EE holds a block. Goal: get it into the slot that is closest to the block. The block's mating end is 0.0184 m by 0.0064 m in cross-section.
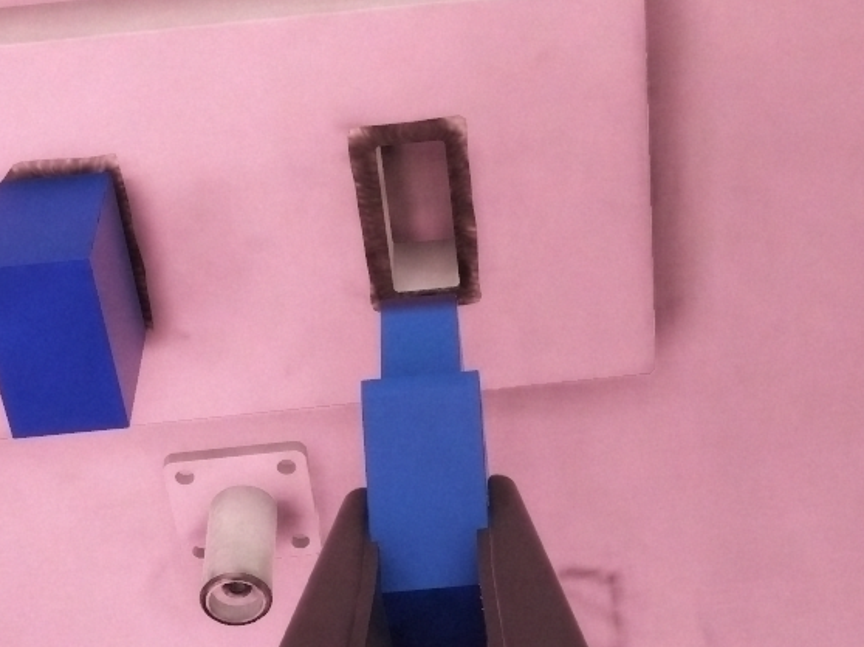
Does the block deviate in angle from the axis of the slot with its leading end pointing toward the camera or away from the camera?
toward

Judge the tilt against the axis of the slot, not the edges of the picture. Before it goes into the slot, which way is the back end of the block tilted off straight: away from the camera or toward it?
The back end is tilted 7° away from the camera.

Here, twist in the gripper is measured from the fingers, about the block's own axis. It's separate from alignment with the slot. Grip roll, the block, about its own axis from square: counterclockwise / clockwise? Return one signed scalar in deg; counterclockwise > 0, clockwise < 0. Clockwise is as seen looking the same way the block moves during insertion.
-1

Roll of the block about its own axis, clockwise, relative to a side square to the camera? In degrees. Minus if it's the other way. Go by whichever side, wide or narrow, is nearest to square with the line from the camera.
-3

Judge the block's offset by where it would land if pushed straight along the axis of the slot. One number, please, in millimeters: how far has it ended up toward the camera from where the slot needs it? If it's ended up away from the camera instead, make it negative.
+6 mm

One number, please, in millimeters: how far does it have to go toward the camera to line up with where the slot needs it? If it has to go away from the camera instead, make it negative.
-6 mm
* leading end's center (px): x=427, y=372
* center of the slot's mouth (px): x=418, y=220
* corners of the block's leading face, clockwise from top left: x=380, y=299, x=456, y=293, x=471, y=439, x=401, y=446
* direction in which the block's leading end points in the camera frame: [-0.06, -0.63, 0.78]
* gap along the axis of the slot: 33 mm
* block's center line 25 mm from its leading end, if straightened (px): x=439, y=582
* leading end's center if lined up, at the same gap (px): x=429, y=425
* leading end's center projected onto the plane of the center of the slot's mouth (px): x=416, y=172
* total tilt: 7 deg
